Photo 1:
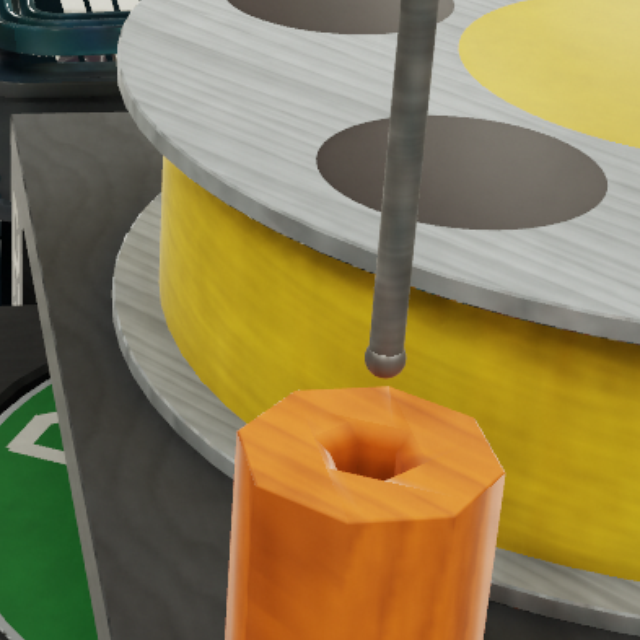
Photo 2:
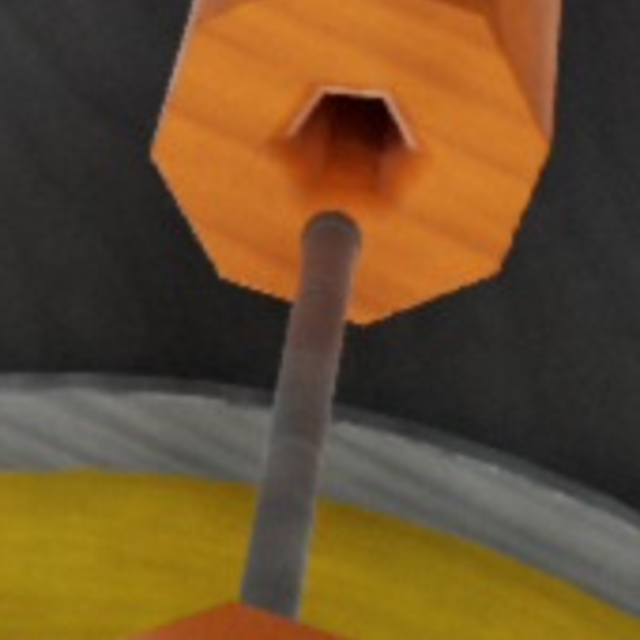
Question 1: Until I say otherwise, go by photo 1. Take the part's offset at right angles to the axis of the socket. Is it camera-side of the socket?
No.

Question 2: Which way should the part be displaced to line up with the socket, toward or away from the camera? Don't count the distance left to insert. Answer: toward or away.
toward

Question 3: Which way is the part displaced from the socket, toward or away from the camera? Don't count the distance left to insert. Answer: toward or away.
away
